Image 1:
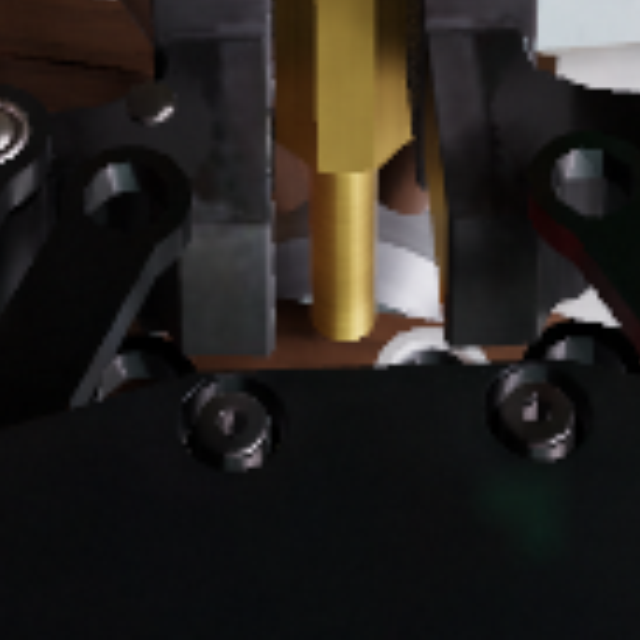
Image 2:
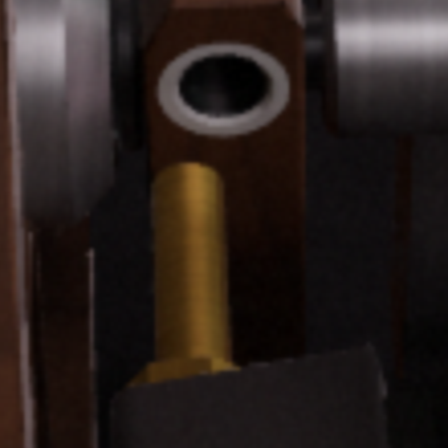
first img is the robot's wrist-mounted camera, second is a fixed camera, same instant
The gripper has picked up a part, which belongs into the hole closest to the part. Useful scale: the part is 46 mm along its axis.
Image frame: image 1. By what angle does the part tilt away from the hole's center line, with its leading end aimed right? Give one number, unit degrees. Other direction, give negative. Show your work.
Leading end at [343, 322]
30 mm back along its center line: [342, 14]
If it were straight, that would be at [348, 14]
The difference has a component of 6.2 px left
At about 13.79 px/mm, that's 6.2 / 13.79 = 0.4 mm
Its tail end leans asin(0.4 / 30) = 1° that way, so its leading end points right
=> 1
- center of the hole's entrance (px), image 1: [433, 379]
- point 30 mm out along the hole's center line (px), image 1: [444, 69]
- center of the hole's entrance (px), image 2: [223, 89]
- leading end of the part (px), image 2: [187, 177]
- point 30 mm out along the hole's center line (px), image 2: [237, 430]
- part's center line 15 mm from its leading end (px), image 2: [192, 343]
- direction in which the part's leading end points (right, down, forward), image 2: [0.08, -0.74, 0.67]
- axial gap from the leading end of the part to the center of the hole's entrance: 1.6 mm
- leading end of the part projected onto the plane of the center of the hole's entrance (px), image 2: [186, 161]
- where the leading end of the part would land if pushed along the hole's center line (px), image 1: [343, 337]
